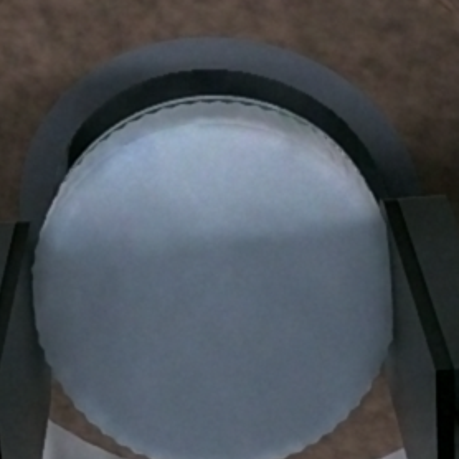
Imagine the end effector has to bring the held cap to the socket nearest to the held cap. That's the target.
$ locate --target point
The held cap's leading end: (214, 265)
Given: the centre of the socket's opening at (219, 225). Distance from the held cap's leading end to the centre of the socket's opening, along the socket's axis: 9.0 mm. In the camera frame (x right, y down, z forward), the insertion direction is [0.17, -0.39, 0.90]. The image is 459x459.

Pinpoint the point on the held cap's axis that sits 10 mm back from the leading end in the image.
(215, 290)

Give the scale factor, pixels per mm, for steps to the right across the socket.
8.6

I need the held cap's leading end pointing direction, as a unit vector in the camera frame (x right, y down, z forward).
[0.05, -0.12, 0.99]

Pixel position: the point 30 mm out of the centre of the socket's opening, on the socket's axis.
(182, 375)

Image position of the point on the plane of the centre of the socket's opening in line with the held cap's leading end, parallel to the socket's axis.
(224, 225)

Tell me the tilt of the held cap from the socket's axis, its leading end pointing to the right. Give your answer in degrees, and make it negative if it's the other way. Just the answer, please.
-4

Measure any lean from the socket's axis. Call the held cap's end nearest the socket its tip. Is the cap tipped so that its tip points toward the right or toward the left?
Its tip points toward the left.

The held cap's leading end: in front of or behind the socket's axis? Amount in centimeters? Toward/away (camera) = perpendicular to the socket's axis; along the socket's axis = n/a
0.02 cm in front

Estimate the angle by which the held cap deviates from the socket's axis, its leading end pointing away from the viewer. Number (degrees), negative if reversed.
18

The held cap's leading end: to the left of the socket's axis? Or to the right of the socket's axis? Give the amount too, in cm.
0.05 cm right

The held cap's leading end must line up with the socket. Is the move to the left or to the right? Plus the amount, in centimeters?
0.05 cm left
